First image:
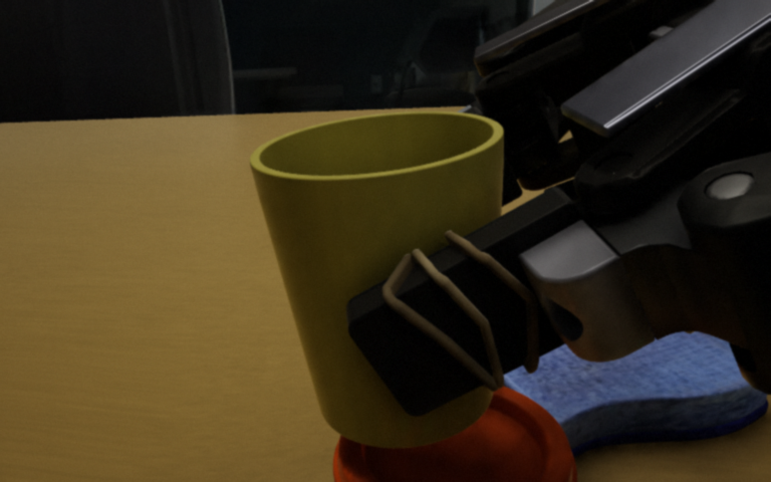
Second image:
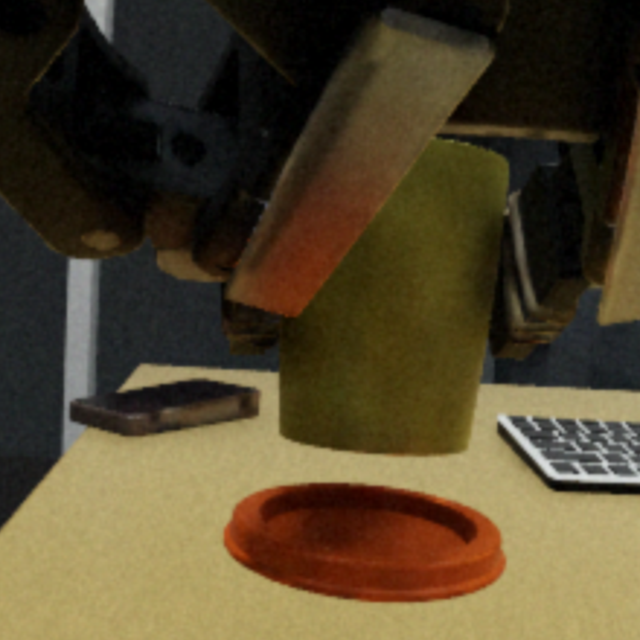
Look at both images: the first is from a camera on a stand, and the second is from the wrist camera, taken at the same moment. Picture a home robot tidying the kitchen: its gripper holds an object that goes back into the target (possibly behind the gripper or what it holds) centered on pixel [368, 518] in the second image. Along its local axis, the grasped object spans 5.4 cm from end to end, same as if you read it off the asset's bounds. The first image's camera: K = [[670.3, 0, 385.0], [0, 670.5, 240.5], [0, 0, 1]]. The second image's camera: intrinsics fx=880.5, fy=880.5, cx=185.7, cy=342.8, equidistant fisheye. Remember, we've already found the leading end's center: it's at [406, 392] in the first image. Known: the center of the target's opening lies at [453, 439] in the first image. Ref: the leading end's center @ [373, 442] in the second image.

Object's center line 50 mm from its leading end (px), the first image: [377, 160]
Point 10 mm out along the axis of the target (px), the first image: [454, 400]
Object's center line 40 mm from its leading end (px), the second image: [388, 231]
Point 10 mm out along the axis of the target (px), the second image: [373, 465]
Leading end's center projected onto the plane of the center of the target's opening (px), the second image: [367, 503]
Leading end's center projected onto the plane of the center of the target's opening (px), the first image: [406, 438]
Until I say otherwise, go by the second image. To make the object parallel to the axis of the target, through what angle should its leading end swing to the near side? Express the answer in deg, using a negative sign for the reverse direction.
-5
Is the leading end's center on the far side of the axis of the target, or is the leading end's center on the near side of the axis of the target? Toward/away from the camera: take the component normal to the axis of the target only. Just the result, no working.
Far side
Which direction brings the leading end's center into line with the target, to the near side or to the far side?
Near side
